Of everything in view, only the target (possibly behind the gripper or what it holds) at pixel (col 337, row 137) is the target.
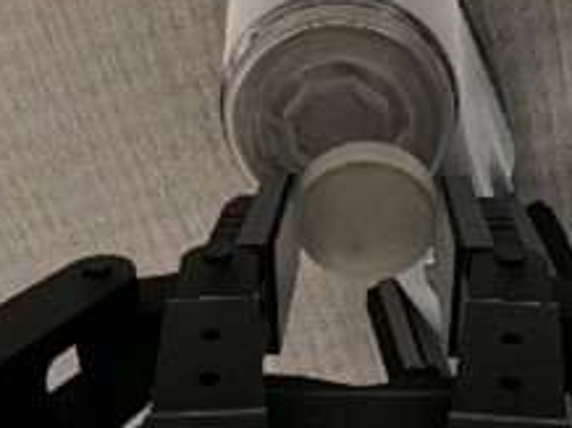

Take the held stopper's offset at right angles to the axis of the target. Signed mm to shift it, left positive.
6 mm
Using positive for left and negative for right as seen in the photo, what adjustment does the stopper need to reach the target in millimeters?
+6 mm
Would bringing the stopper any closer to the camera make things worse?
No
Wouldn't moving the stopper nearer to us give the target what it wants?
Yes
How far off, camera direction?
13 mm too far from the camera.
